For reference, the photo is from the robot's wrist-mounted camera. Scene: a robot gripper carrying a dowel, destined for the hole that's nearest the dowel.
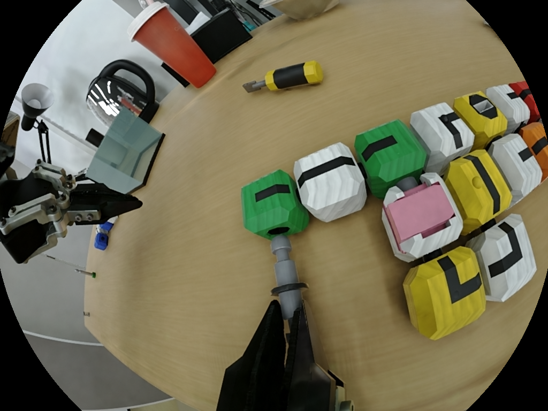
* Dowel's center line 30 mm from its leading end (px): (290, 298)
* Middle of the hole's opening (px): (278, 231)
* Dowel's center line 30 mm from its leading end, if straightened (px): (291, 299)

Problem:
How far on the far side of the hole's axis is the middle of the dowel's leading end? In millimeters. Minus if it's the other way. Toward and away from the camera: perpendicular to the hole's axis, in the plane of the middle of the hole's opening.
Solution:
0.2
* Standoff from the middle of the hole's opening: 3.4 mm

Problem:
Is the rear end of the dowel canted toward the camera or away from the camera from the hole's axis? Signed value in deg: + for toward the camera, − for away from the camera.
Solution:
8
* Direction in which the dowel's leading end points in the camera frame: [-0.15, -0.81, 0.57]
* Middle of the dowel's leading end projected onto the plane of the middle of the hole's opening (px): (278, 231)
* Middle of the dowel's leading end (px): (279, 238)
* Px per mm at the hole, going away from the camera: 0.7
